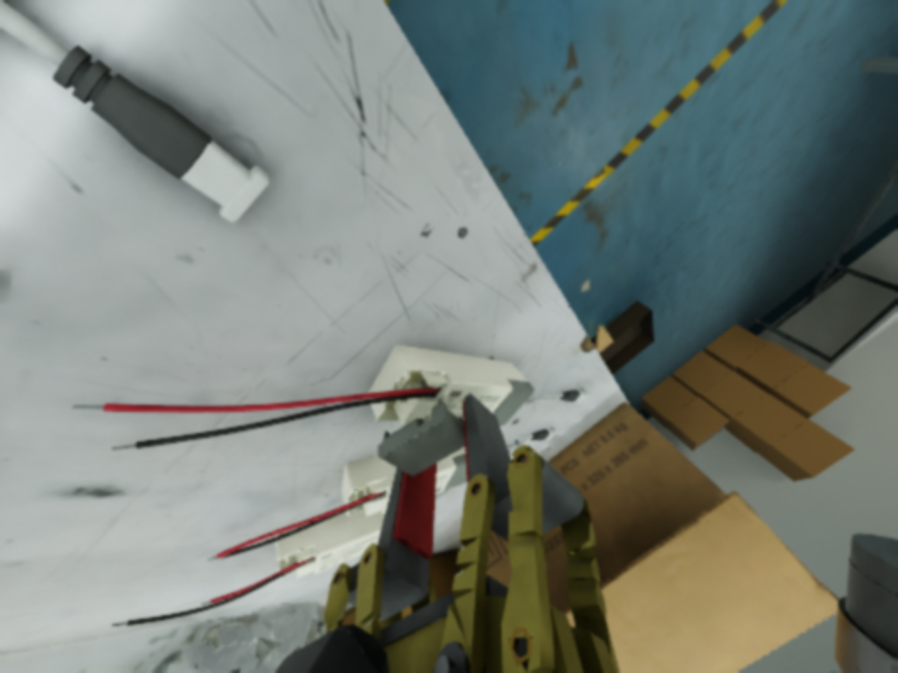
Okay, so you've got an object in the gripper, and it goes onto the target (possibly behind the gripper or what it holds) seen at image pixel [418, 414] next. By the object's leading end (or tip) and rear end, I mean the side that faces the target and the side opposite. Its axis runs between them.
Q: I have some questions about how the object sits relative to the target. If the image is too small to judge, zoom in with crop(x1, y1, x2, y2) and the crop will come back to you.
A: crop(320, 330, 500, 510)
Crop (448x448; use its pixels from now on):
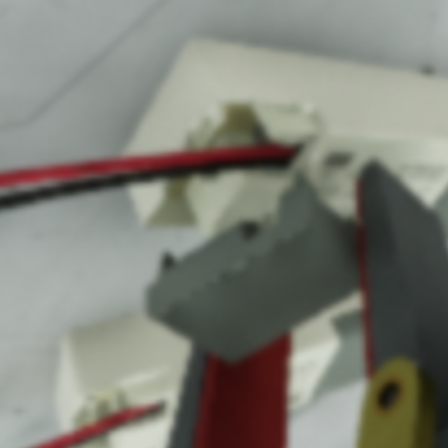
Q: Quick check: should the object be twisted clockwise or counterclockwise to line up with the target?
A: counterclockwise
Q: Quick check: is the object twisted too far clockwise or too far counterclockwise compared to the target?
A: clockwise
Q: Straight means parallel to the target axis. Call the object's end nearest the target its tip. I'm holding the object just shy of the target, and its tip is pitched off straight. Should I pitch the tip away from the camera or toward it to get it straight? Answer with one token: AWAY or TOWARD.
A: TOWARD
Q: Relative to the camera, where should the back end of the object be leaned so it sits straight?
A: Away from the camera
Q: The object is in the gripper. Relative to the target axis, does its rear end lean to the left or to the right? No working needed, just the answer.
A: Left
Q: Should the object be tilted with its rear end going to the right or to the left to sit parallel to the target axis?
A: Right
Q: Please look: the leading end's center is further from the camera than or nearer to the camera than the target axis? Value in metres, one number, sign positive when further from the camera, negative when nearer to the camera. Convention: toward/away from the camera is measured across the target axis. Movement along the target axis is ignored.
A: -0.0025
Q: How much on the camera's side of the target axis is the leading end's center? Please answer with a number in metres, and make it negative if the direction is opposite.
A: 0.0025
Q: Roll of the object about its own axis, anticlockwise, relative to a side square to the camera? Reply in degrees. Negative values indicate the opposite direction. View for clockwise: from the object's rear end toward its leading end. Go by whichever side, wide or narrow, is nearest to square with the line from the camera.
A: 31.3
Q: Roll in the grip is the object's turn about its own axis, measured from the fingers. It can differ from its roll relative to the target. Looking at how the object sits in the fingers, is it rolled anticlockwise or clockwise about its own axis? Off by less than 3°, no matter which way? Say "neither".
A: Clockwise
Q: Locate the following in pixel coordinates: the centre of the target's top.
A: (247, 209)
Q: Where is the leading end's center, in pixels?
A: (259, 233)
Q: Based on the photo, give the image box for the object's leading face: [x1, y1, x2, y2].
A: [161, 165, 355, 293]
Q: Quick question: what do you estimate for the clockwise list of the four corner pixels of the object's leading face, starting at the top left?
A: (161, 251), (298, 165), (355, 216), (226, 293)
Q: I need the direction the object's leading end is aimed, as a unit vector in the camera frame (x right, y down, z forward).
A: [-0.18, -0.57, 0.80]
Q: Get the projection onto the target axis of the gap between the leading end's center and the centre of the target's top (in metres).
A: 0.0082 m
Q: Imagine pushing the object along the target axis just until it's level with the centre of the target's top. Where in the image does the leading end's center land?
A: (245, 203)
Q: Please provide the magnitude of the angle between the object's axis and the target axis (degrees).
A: 17.2°
